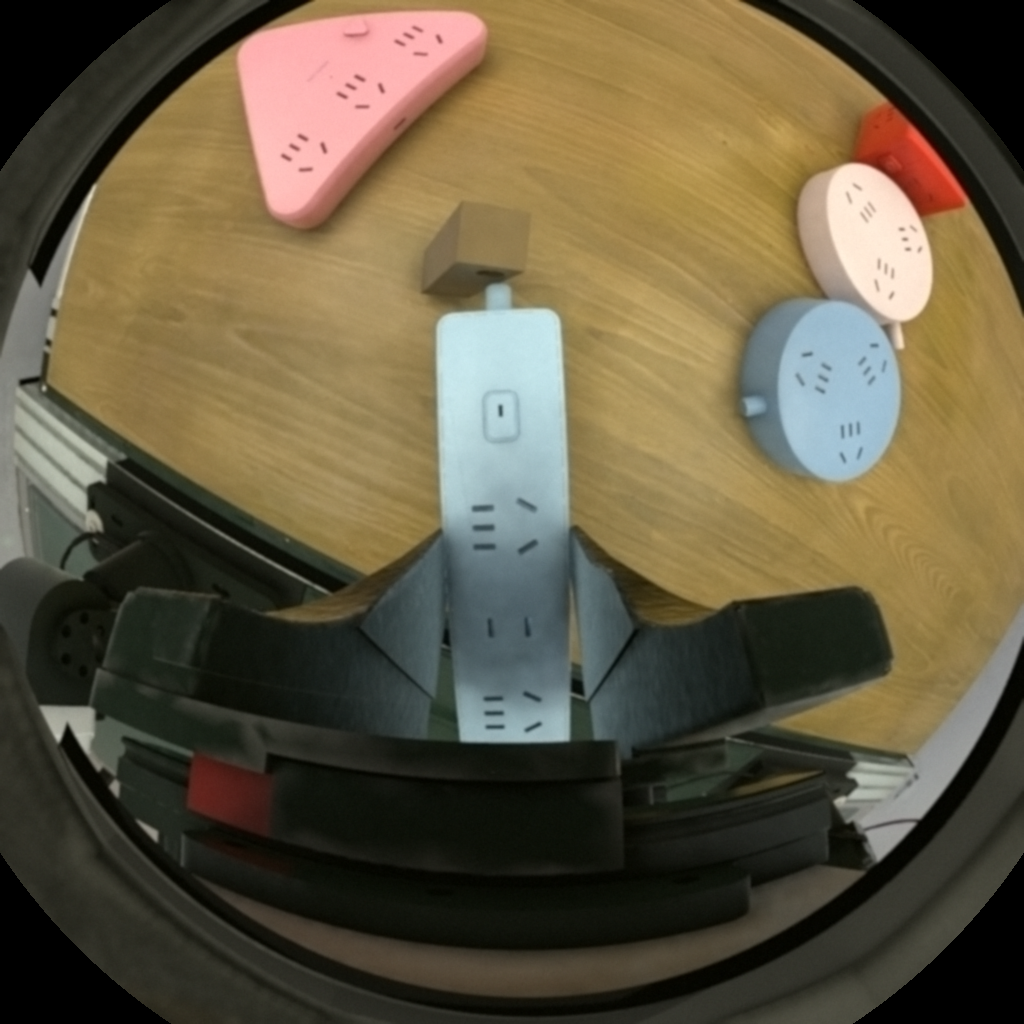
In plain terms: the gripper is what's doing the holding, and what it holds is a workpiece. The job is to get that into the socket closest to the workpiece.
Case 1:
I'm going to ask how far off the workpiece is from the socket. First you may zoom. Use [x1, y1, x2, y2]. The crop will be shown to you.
[440, 260, 550, 370]
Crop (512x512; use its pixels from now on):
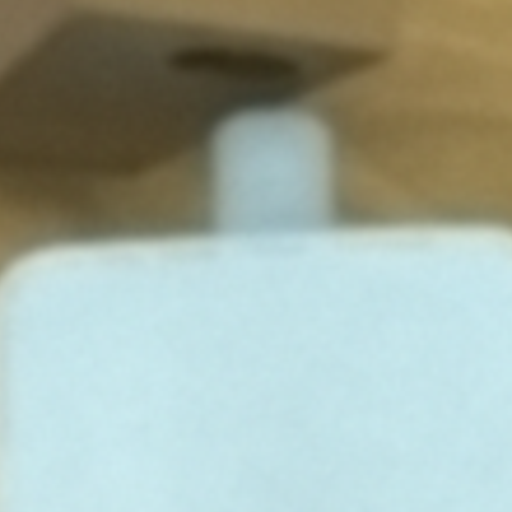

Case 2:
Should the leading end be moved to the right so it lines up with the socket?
No

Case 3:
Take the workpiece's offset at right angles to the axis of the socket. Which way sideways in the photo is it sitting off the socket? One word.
right

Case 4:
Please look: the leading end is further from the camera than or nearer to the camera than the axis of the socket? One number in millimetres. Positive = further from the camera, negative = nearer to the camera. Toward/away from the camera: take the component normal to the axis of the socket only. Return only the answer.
9

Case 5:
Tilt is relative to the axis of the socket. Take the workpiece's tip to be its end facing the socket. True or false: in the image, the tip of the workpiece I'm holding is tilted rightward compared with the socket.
False

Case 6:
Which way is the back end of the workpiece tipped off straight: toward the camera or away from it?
The back end is tipped toward the camera.

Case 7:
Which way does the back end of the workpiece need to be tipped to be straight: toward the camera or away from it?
The back end needs to be tipped away from the camera.
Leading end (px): (270, 130)
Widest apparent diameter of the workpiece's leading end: 116 px
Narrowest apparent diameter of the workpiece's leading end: 47 px
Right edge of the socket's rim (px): (301, 68)
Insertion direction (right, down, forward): [0.08, -0.94, -0.33]
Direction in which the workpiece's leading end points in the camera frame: [-0.04, -1.00, -0.09]
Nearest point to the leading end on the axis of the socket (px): (229, 107)
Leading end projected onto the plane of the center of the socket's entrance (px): (274, 89)
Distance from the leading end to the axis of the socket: 9 mm
